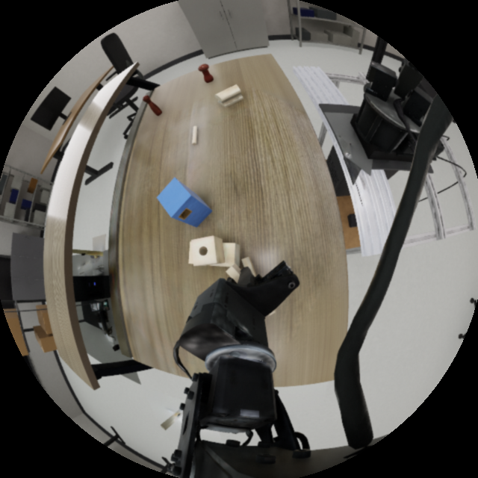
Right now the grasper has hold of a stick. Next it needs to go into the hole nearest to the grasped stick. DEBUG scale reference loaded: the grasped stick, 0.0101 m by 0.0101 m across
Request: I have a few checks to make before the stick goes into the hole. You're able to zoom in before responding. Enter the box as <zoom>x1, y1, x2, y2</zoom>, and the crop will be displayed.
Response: <zoom>140, 170, 260, 290</zoom>
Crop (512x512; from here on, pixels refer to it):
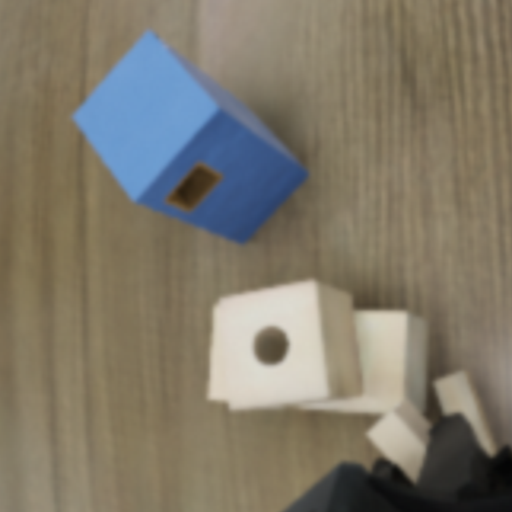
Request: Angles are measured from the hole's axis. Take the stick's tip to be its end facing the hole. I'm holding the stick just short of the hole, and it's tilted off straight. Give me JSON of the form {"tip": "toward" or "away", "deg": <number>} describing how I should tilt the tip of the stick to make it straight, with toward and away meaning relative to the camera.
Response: {"tip": "away", "deg": 12}
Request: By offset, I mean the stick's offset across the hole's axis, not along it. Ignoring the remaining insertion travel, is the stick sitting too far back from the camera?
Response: No.
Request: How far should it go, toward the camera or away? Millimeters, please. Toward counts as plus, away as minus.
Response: -7.1 mm
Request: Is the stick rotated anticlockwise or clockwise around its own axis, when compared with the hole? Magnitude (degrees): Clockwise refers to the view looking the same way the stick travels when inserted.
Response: Unclear from this view: somewhere between 8° anticlockwise and 44° anticlockwise. A closer look or another angle would help.
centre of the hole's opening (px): x=194, y=188
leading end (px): x=386, y=415
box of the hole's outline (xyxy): [167, 165, 220, 209]
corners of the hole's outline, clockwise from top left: x=198, y=165, x=220, y=177, x=191, y=209, x=167, y=199
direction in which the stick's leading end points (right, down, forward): [-0.67, -0.74, 0.04]
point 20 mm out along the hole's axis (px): x=232, y=233
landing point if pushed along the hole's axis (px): x=185, y=178
